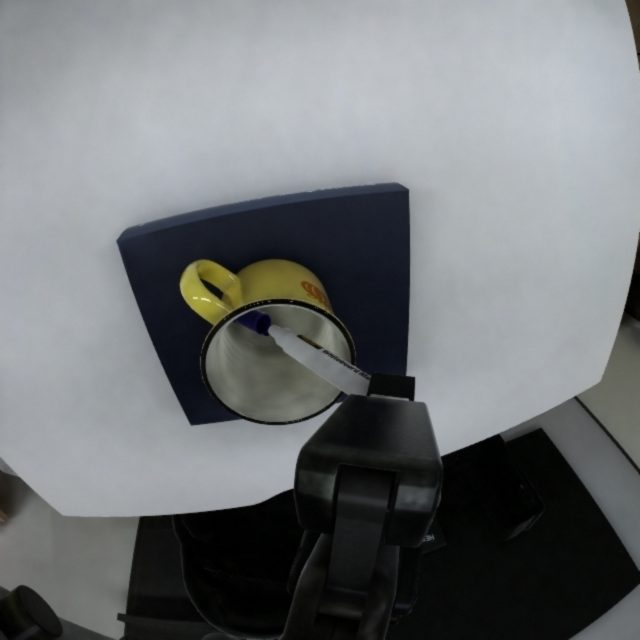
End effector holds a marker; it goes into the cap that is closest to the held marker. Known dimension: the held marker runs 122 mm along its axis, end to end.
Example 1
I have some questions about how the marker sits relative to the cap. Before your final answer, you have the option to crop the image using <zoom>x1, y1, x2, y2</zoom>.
<zoom>210, 270, 310, 370</zoom>
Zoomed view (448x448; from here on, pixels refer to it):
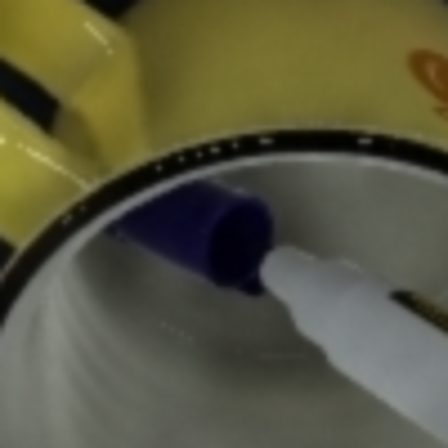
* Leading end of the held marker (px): [251, 248]
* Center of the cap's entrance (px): [238, 242]
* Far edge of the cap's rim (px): [264, 254]
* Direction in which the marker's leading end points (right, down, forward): [-0.67, -0.36, 0.65]
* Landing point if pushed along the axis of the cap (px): [220, 234]
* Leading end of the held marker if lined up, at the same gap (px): [270, 256]
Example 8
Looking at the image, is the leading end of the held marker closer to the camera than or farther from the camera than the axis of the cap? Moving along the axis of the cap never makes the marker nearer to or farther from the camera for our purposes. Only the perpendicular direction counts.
Closer
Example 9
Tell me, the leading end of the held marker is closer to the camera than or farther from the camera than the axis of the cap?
Closer
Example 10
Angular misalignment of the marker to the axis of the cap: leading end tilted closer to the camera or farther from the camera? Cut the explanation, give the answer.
Farther
